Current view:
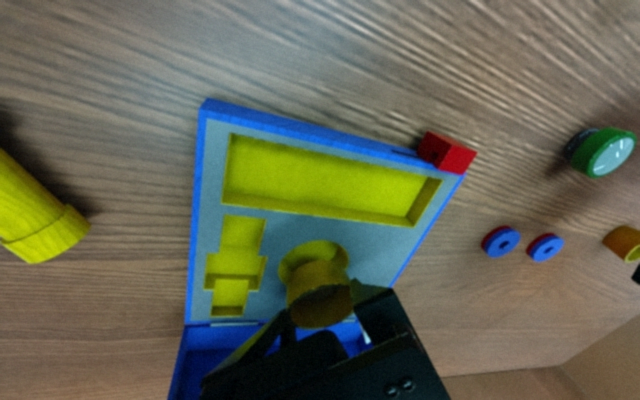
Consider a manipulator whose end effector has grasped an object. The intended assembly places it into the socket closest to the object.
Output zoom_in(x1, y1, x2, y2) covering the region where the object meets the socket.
zoom_in(250, 190, 390, 330)
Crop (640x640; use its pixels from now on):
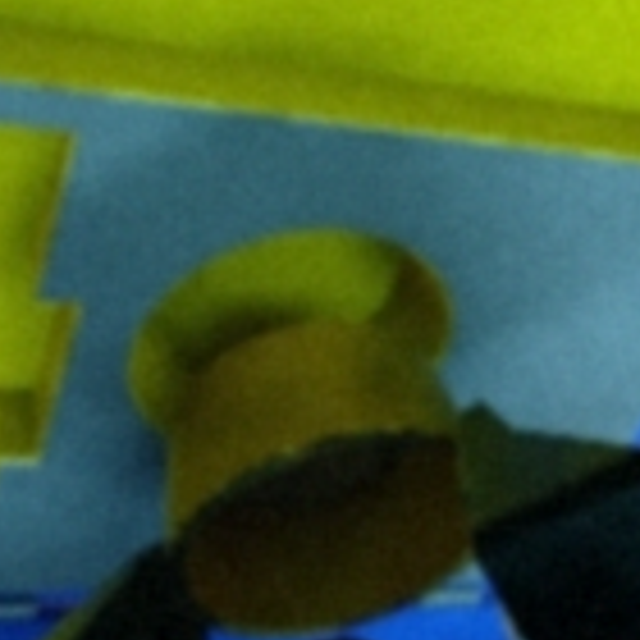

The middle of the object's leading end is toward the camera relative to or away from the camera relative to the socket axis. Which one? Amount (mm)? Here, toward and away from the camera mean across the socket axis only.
Away, 13 mm

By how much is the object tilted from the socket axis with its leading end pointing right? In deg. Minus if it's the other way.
-0.5

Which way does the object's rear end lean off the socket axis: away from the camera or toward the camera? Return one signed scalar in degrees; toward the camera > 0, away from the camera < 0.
-1.3

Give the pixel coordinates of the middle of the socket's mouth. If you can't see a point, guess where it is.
(296, 355)

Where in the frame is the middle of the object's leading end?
(305, 413)

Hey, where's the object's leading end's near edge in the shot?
(283, 325)

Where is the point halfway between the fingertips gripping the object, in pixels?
(329, 503)

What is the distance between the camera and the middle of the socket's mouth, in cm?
21.1 cm

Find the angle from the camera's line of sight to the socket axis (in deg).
50.0°

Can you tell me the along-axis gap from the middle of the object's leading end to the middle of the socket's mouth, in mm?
3 mm

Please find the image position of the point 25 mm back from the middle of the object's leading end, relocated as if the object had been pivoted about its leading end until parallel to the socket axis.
(335, 535)

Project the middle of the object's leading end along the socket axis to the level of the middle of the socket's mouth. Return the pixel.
(302, 400)

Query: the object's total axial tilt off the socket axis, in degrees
1.4°
